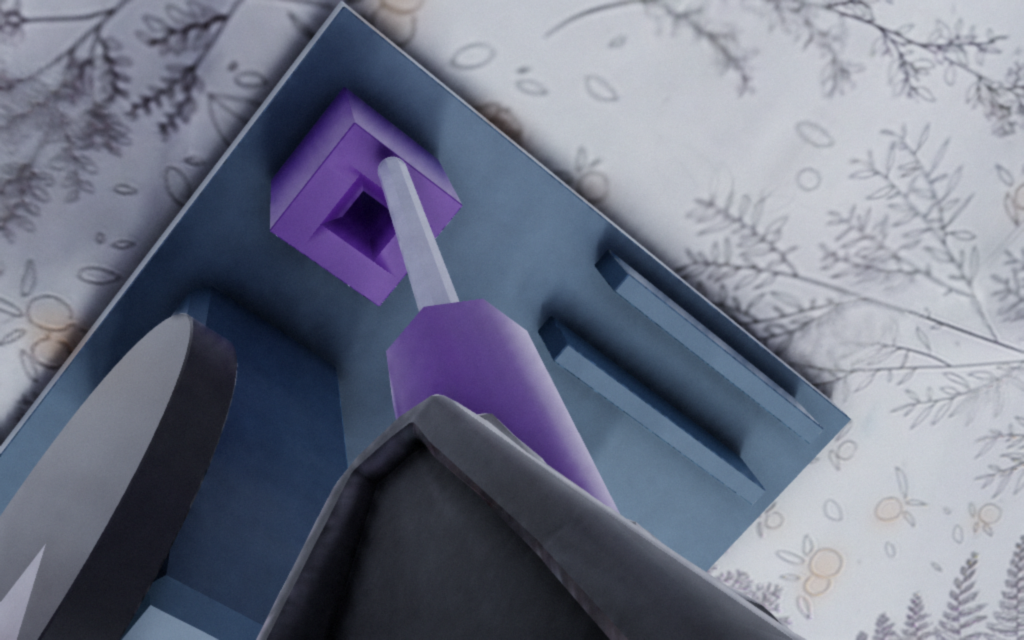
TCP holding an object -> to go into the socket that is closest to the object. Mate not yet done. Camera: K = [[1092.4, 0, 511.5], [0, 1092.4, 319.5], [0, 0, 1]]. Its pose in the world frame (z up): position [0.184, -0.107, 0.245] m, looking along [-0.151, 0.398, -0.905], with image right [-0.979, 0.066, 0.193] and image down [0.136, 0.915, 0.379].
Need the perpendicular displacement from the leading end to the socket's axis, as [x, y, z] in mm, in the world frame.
[5.3, 9.9, 0.0]

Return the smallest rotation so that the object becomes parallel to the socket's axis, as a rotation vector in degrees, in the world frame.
[1, 0, 0]

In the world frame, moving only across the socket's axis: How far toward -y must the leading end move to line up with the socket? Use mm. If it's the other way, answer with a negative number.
-9.9

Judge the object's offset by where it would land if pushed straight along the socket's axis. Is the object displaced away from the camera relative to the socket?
No

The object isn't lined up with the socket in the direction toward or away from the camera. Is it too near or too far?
Too near

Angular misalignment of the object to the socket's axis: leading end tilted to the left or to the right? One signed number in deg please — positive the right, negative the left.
0.3

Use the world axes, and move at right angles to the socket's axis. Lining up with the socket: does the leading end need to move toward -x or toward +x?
+x

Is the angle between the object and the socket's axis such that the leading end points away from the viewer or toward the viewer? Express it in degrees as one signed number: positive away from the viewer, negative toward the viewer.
-0.7

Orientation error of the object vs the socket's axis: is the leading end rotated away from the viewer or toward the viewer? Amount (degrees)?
0.7° toward
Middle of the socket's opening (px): [367, 217]
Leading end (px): [391, 167]
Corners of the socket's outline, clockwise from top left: [362, 177], [409, 212], [372, 257], [325, 223]
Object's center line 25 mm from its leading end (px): [405, 208]
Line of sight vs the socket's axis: 17.6°
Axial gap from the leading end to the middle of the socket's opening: 2.7 mm
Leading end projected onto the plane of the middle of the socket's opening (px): [389, 163]
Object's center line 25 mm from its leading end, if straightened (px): [405, 206]
